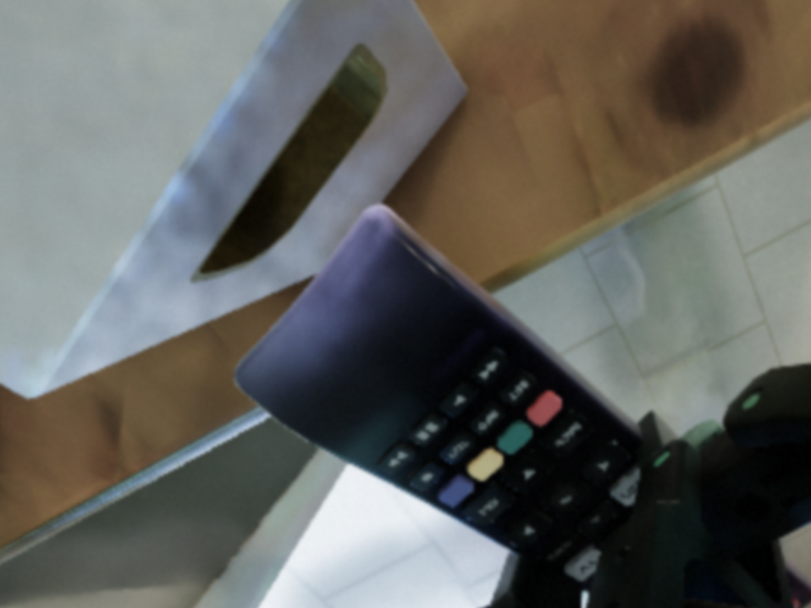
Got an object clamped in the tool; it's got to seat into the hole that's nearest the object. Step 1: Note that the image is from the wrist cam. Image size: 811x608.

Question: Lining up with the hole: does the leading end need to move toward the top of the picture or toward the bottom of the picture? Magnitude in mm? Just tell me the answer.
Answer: Up, 15.6 mm
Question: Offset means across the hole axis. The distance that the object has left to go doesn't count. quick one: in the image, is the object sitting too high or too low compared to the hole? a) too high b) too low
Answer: b
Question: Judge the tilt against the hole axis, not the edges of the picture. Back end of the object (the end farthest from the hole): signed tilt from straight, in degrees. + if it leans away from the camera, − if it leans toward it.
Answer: 10°
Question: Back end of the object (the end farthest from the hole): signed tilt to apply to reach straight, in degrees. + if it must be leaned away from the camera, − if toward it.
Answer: -10°
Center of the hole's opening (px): (303, 174)
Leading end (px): (302, 283)
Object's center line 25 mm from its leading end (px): (414, 363)
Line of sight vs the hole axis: 75 degrees
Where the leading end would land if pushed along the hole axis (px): (243, 237)
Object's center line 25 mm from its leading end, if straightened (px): (414, 368)
